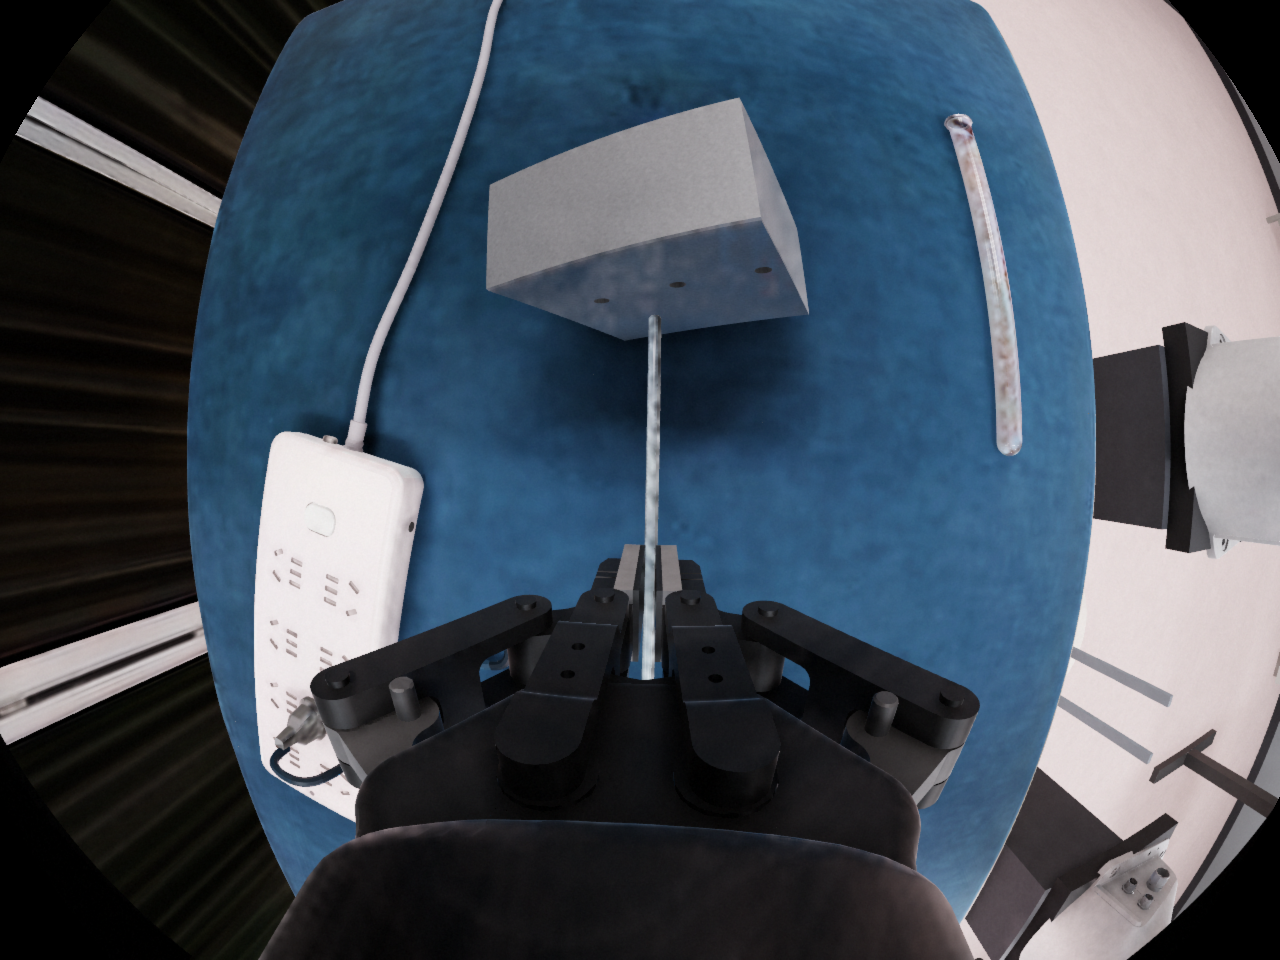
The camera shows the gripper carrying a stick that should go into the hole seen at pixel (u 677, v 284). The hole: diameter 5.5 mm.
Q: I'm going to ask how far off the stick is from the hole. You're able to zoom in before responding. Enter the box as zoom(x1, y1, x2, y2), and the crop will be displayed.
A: zoom(570, 270, 710, 410)
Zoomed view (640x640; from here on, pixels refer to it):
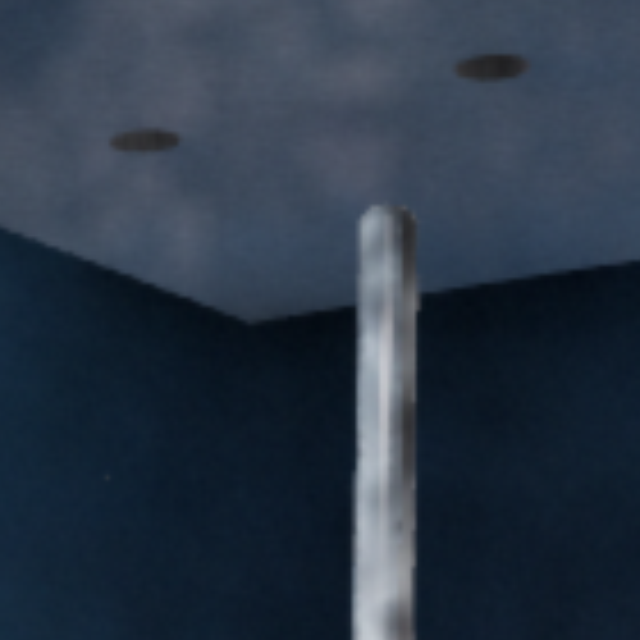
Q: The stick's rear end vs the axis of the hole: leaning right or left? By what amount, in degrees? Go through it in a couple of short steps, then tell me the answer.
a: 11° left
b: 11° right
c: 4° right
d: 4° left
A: Leading end at (389, 209)
20 mm back along its center line: (385, 467)
If it were straight, that would be at (406, 470)
The difference has a component of 20.0 px left
At about 13.75 px/mm, that's 20.0 / 13.75 = 1.5 mm
Its rear end leans asin(1.5 / 20) = 4° that way, so its leading end points right
Answer: d
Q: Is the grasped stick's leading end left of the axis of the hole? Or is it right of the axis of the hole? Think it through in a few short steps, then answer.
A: Leading end at (389, 209), hole at (492, 67)
Gap along the axis ≈ 7.9 mm
Pushed straight in, it lands at (382, 110)
Its miss has a component of 112.8 px left
Scale that way ≈ 13.67 px/mm
Offset = 112.8 / 13.67 = 8.3 mm
Answer: Left
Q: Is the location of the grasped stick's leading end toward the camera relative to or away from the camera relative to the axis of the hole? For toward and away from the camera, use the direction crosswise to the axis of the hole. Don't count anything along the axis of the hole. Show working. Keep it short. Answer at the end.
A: Leading end at (389, 209), hole at (492, 67)
Gap along the axis ≈ 7.9 mm
Pushed straight in, it lands at (382, 110)
Its miss has a component of 35.8 px away from the camera
Scale that way ≈ 4.45 px/mm
Offset = 35.8 / 4.45 = 8.0 mm
Answer: Away
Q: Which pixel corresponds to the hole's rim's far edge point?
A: (492, 80)
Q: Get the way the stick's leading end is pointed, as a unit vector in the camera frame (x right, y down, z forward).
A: [0.02, -1.00, 0.01]
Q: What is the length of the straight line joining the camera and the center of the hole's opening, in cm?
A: 16.5 cm
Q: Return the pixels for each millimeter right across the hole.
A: 14.0
